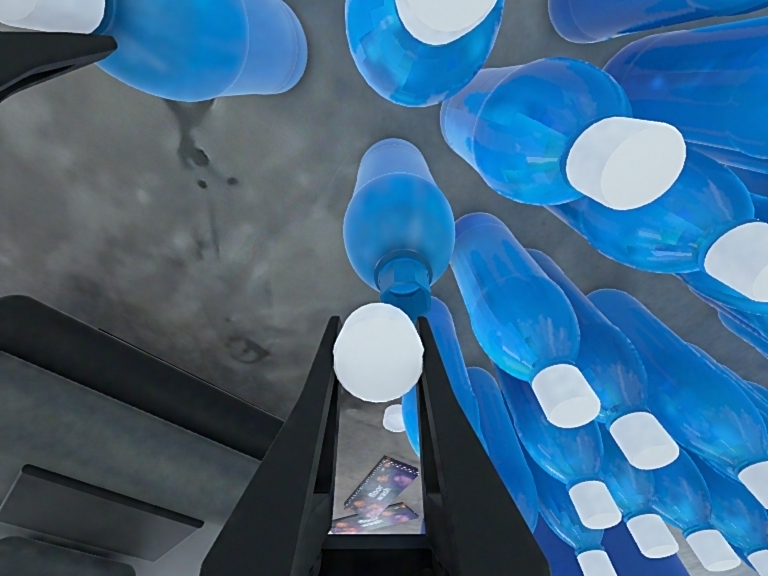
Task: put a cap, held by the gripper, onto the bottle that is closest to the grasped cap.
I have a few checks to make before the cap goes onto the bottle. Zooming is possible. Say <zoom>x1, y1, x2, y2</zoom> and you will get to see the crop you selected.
<zoom>330, 220, 540, 430</zoom>
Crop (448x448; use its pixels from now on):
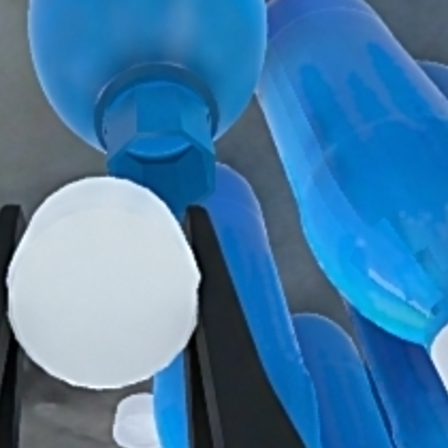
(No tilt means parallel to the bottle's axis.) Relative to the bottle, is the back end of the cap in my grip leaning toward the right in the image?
Yes
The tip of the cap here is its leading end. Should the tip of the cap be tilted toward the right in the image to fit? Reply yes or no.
yes
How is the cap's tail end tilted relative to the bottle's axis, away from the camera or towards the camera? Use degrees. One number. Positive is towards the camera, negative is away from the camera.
25.9
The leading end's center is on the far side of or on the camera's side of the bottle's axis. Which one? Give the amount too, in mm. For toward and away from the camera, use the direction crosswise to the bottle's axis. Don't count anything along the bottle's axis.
Camera's side, 1.0 mm
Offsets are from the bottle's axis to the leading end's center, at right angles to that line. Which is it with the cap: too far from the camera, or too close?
Too close to the camera, 1.0 mm.
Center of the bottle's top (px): (161, 176)
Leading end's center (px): (103, 257)
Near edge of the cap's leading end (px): (98, 176)
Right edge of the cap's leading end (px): (184, 253)
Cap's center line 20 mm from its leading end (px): (103, 291)
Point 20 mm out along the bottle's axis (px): (167, 234)
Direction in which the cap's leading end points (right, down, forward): [-0.02, -0.11, 0.99]
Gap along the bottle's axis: 27.3 mm
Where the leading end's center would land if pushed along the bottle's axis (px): (105, 175)
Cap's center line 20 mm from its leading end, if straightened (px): (101, 339)
